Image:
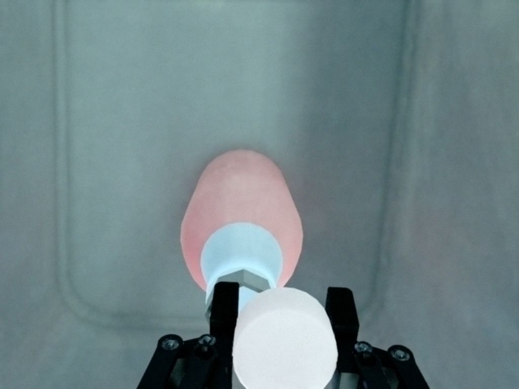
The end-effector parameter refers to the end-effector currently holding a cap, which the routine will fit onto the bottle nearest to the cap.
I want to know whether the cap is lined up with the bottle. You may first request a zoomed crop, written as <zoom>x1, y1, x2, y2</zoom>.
<zoom>220, 169, 440, 389</zoom>
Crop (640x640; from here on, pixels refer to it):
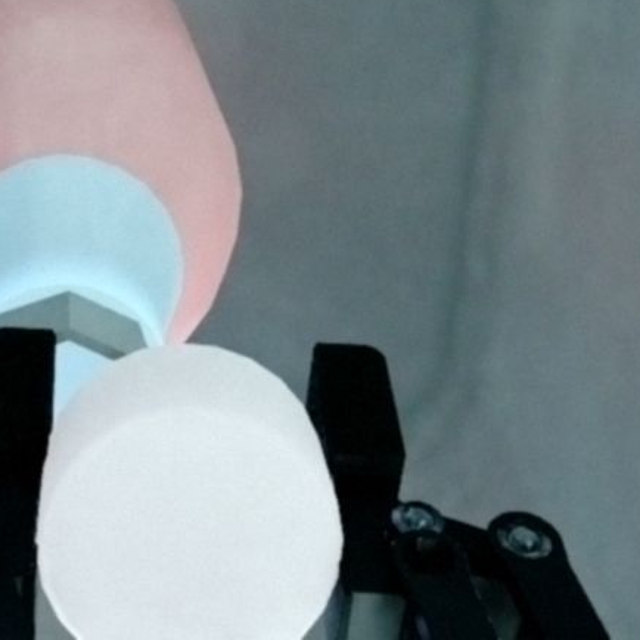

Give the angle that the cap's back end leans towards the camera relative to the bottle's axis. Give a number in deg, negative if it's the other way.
+1.3

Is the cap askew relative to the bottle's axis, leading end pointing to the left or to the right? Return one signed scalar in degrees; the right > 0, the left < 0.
+1.7

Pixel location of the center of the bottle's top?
[62, 429]

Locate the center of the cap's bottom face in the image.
[182, 476]

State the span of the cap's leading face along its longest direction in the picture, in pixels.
282 px

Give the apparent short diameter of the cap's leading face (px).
262 px

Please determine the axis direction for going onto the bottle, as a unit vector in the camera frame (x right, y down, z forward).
[-0.03, -0.21, 0.98]

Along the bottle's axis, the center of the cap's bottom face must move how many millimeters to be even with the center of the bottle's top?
15.0 mm

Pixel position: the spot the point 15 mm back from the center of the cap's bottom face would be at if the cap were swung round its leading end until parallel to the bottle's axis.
[194, 546]

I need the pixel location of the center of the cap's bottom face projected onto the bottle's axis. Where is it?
[62, 489]

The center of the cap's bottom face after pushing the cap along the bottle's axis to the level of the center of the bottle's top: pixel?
[173, 417]
